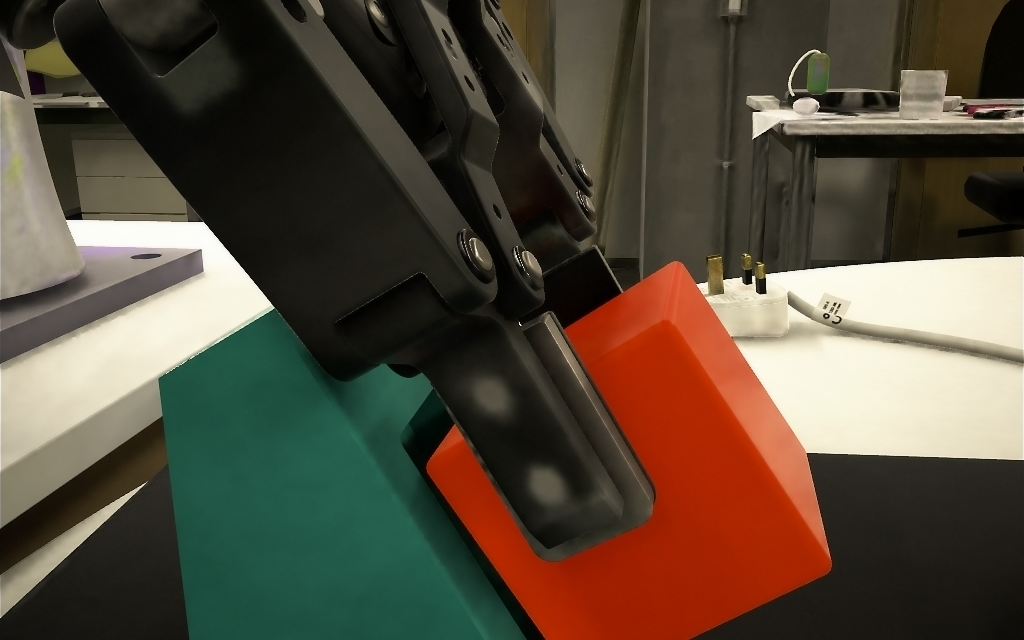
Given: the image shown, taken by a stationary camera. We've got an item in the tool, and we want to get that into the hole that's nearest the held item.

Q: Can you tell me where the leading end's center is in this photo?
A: (527, 518)
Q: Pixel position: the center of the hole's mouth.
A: (501, 494)
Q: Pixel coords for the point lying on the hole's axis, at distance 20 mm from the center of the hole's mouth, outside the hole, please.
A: (588, 451)
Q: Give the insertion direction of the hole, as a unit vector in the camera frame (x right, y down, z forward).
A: [-0.84, 0.46, 0.28]
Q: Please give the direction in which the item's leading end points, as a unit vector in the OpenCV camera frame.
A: [-0.80, 0.51, 0.31]
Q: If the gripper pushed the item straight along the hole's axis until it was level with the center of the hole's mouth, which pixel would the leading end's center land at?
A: (518, 523)
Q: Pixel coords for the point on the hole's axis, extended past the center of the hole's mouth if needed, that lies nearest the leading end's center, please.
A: (510, 489)
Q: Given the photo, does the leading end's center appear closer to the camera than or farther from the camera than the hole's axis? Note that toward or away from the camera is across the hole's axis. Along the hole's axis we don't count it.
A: Farther
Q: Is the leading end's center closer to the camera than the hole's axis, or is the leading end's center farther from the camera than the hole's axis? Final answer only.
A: Farther
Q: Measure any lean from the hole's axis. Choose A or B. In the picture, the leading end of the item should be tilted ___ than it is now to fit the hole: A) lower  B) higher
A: B
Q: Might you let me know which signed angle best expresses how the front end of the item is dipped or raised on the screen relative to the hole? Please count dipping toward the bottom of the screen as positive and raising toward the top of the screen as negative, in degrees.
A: +3.4°
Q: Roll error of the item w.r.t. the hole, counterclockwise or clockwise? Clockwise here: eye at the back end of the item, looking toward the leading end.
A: Clockwise
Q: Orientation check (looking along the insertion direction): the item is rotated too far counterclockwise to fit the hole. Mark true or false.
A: False
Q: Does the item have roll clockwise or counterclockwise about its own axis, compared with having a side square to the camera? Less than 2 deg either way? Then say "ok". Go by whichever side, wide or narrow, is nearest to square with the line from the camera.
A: Counterclockwise
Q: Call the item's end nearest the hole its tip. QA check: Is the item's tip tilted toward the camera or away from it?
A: The tip is tilted 2.3° away from the camera.
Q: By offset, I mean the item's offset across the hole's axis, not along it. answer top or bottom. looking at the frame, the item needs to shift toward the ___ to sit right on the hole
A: top
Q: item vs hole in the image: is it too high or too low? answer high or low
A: low
